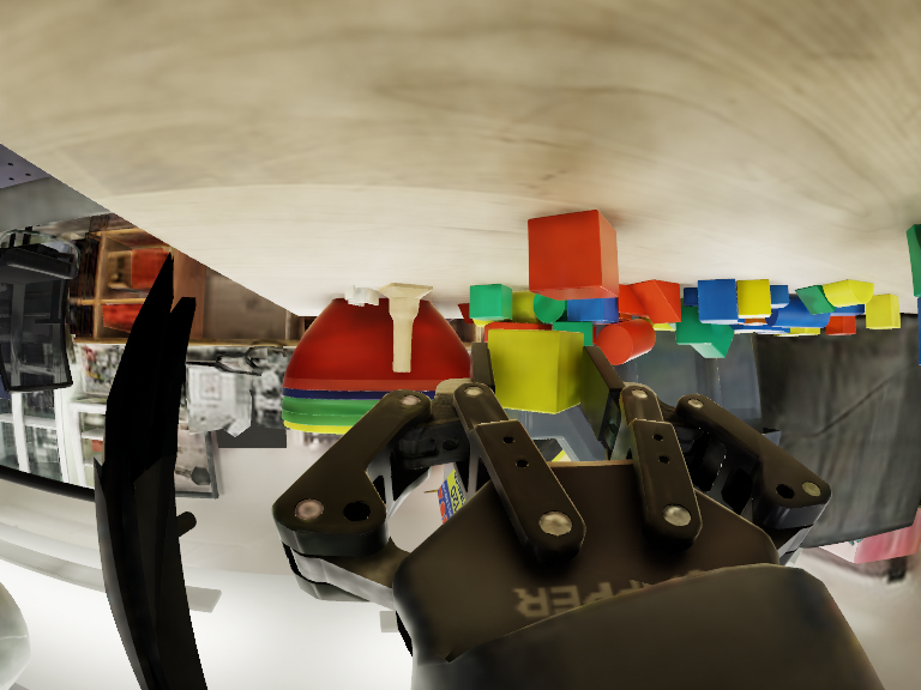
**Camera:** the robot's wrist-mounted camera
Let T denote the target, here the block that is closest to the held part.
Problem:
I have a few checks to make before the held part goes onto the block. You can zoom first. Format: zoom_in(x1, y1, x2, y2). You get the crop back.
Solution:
zoom_in(410, 160, 730, 480)
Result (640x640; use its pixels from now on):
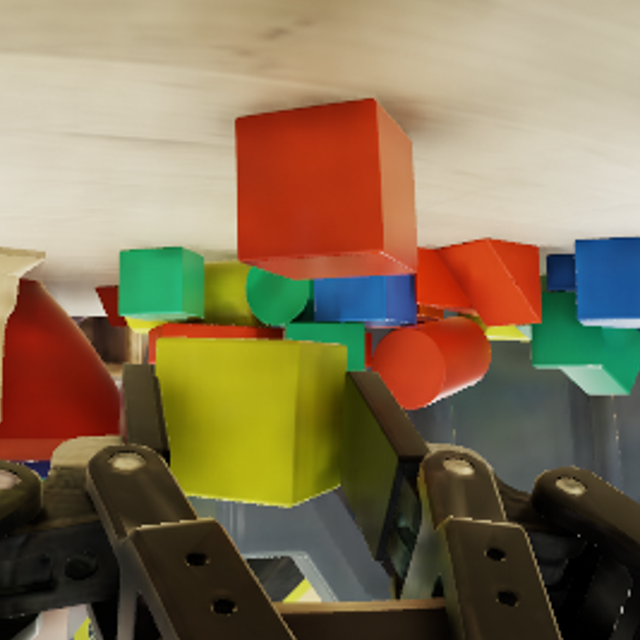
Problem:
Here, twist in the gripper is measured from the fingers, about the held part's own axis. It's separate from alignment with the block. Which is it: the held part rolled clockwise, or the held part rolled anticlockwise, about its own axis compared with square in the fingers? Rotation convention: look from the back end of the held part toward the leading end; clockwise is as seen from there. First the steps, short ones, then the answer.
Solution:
Across its leading end, its midline runs from [191, 339] to [325, 342]
Square in the fingers, that would run from [183, 338] to [326, 343]
So it's rolled about 34° anticlockwise
Final answer: anticlockwise
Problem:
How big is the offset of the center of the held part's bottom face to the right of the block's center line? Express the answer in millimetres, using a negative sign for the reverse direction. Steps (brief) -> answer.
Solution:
Leading end at [256, 340], block at [332, 268]
Gap along the axis ≈ 14.9 mm
Pushed straight on, it lands at [255, 265]
Its miss has a component of 76.7 px to the left
Scale that way ≈ 5.0 px/mm
Offset = 76.7 / 5.0 = 15.3 mm
Final answer: -15.3
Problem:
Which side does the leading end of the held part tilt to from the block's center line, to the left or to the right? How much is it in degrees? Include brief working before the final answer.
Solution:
Leading end at [256, 340]
20 mm back along its center line: [252, 443]
If it were straight, that would be at [255, 443]
The difference has a component of 3.2 px to the left
At about 5.09 px/mm, that's 3.2 / 5.09 = 0.6 mm
Its back end leans asin(0.6 / 20) = 2° that way, so its leading end points to the right
Final answer: right, 2 degrees
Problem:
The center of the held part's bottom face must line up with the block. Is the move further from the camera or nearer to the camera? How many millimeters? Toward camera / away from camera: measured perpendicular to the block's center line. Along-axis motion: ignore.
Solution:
Unclear from this view: probably between 1.0 mm nearer and 13.0 mm further. A closer look or another angle would help.
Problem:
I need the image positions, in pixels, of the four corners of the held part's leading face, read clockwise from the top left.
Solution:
[154, 336], [298, 339], [348, 344], [222, 341]
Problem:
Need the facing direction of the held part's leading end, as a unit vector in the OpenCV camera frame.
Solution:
[0.03, -1.00, -0.02]
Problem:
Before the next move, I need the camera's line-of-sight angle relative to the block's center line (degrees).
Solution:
82 degrees
